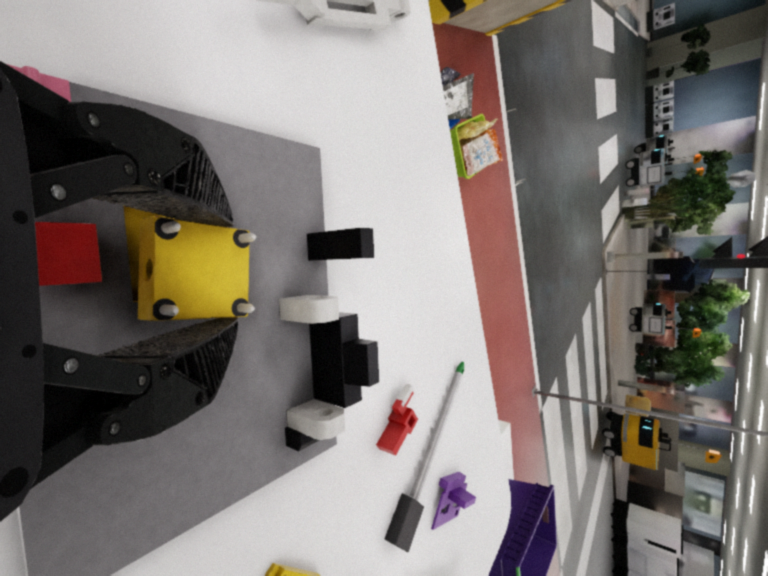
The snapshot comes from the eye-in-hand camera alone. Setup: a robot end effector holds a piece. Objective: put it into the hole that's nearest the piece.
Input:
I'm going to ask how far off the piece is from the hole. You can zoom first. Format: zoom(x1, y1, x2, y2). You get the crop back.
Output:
zoom(40, 130, 300, 390)
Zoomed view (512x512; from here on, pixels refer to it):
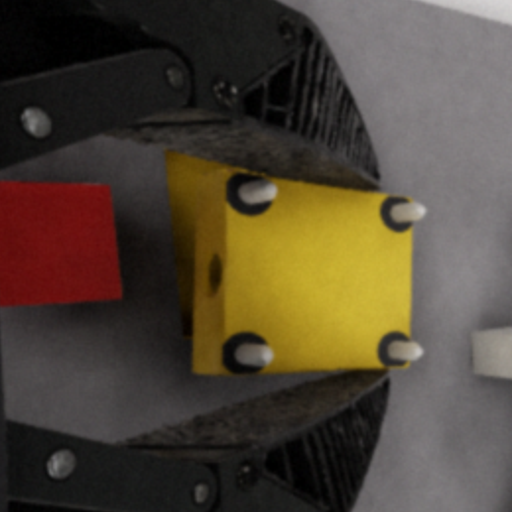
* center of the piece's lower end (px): [293, 279]
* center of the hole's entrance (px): [277, 242]
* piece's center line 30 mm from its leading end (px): [350, 277]
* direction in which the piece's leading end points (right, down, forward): [-0.78, -0.01, 0.62]
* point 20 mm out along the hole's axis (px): [310, 238]
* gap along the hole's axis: 8.8 mm
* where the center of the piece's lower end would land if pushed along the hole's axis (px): [278, 279]

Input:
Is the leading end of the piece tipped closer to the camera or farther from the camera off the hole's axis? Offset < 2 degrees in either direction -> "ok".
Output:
ok

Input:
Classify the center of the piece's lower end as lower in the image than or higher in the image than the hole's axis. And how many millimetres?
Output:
lower, 10.0 mm

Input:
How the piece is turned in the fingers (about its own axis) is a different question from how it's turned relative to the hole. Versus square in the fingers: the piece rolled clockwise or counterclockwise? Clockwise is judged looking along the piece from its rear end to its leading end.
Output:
clockwise

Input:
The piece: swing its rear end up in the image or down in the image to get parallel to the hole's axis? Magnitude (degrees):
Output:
down, 1 degree

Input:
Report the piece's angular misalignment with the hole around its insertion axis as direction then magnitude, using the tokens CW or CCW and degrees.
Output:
CW 6
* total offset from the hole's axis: 10.1 mm
